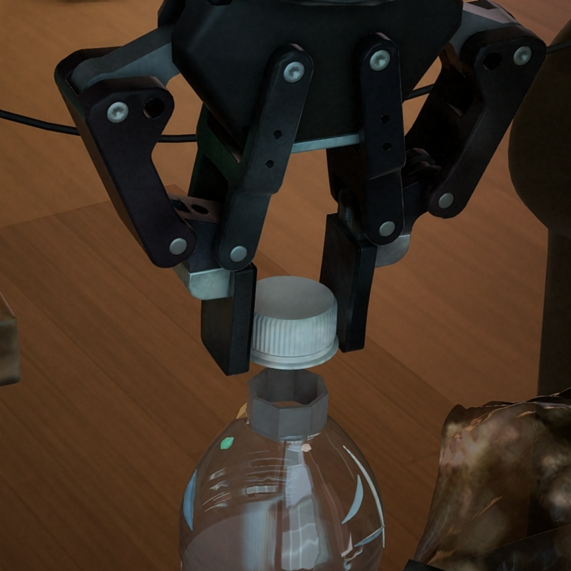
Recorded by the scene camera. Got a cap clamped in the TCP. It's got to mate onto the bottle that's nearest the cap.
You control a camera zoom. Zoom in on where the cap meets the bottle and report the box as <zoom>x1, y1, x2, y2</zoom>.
<zoom>200, 280, 400, 480</zoom>
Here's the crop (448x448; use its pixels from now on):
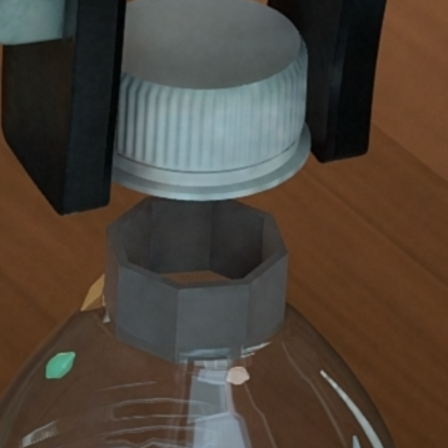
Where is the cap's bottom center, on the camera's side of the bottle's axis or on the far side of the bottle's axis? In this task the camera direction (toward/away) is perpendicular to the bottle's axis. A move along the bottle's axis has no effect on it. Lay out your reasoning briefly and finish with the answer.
Bottom at [194, 142], bottle at [196, 239]
Gap along the axis ≈ 13.3 mm
Pushed straight on, it lands at [190, 227]
Its miss has a component of 12.4 px away from the camera
Scale that way ≈ 4.07 px/mm
Offset = 12.4 / 4.07 = 3.0 mm
=> Far side
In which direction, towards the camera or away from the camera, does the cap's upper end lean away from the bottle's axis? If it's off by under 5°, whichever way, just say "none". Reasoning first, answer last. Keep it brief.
Bottom at [194, 142]
10 mm back along its center line: [196, 76]
If it were straight, that would be at [197, 77]
The difference has a component of 0.9 px away from the camera
At about 3.9 px/mm, that's 0.9 / 3.9 = 0.2 mm
Its upper end leans asin(0.2 / 10) = 1° that way, so its bottom points towards the camera
=> none
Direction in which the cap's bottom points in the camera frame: [-0.03, 0.88, 0.48]
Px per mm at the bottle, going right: 7.5
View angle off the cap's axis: 60°
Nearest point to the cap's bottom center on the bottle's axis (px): [201, 155]
